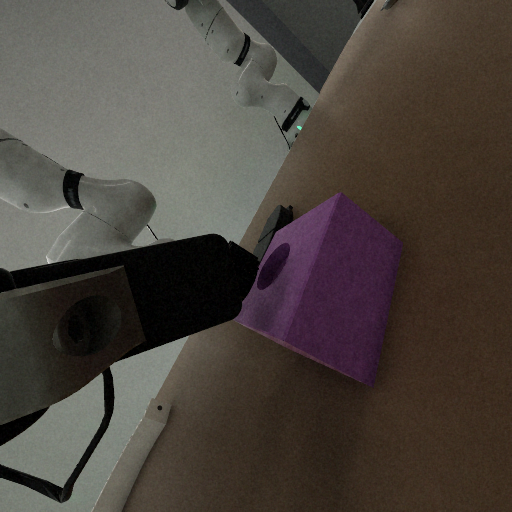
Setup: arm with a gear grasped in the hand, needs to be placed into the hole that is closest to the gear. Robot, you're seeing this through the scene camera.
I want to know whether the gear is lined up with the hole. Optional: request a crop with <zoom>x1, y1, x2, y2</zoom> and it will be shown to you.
<zoom>140, 160, 430, 450</zoom>
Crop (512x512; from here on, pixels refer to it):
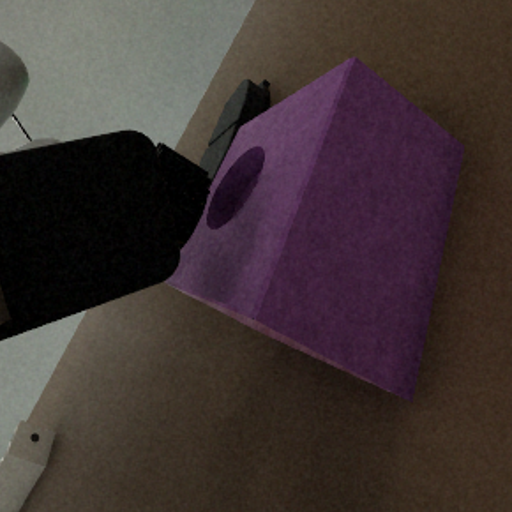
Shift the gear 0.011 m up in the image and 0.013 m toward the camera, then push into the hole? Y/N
No. That move goes the wrong way. Swing the gear's back end 5° away from the camera, pivoting on its leading end. Shift the gear 0.011 m up in the image and 0.013 m away from the camera. Then slide it straight in.
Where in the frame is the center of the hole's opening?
(233, 186)
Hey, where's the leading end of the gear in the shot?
(181, 219)
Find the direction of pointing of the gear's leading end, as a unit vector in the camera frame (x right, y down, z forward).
[0.80, 0.51, 0.32]
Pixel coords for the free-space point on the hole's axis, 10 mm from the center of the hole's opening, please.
(197, 163)
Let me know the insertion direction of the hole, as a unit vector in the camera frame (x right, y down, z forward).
[0.82, 0.52, 0.24]
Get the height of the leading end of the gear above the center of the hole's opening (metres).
0.010 m
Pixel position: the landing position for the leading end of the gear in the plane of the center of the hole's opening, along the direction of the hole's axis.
(226, 245)
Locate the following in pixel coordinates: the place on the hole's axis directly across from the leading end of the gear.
(197, 163)
